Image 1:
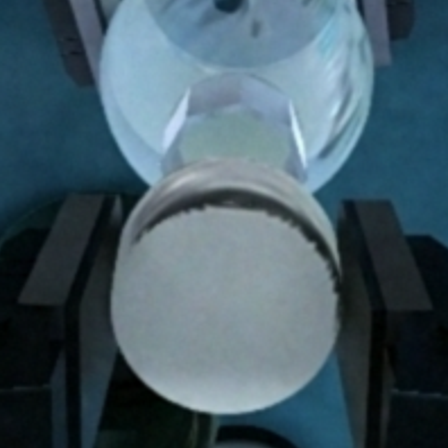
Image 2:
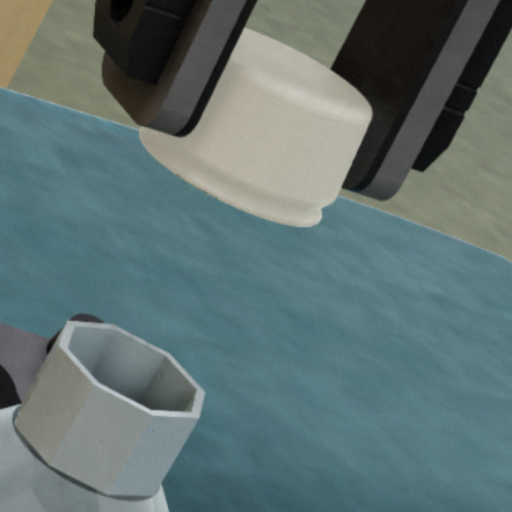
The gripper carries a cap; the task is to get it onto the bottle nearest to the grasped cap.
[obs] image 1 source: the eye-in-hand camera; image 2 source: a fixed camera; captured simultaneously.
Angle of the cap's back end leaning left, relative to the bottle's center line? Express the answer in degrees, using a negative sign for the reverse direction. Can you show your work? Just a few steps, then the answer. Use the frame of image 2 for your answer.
Leading end at (229, 177)
10 mm back along its center line: (258, 118)
If it were straight, that would be at (260, 121)
The difference has a component of 3.3 px left
At about 6.79 px/mm, that's 3.3 / 6.79 = 0.5 mm
Its back end leans asin(0.5 / 10) = 3° that way, so its leading end points right
Answer: 3

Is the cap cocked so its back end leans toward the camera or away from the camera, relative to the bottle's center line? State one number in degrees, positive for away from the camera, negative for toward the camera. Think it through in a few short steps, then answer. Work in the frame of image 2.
Leading end at (229, 177)
10 mm back along its center line: (258, 118)
If it were straight, that would be at (260, 121)
The difference has a component of 2.2 px away from the camera
At about 2.21 px/mm, that's 2.2 / 2.21 = 1.0 mm
Its back end leans asin(1.0 / 10) = 6° that way, so its leading end points toward the camera
Answer: 6

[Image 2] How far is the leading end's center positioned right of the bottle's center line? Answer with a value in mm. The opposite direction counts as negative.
-1.6

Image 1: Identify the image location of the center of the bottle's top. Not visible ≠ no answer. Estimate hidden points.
(233, 171)

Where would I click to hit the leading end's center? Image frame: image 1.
(228, 254)

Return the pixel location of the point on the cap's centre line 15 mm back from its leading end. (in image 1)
(227, 298)

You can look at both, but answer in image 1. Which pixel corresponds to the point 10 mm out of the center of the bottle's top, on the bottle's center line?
(232, 197)

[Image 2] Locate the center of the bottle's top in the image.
(133, 368)

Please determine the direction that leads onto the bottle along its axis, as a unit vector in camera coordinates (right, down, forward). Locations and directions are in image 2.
[-0.48, 0.79, 0.38]

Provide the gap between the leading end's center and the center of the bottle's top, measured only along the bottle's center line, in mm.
33.8 mm

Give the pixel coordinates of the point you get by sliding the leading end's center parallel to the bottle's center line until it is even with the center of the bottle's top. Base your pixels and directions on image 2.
(126, 358)

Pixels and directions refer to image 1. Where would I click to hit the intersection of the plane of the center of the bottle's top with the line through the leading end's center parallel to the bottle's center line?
(232, 158)

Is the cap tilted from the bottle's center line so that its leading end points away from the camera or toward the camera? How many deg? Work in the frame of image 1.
away, 6 deg

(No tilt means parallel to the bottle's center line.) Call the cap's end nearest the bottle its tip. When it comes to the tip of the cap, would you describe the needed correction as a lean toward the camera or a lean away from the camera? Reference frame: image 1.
Toward

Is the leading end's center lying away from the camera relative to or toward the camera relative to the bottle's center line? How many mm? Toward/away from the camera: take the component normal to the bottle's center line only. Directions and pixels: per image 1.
toward, 2.6 mm

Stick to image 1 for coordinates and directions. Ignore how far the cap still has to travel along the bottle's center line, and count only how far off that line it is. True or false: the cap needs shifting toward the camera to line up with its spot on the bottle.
False
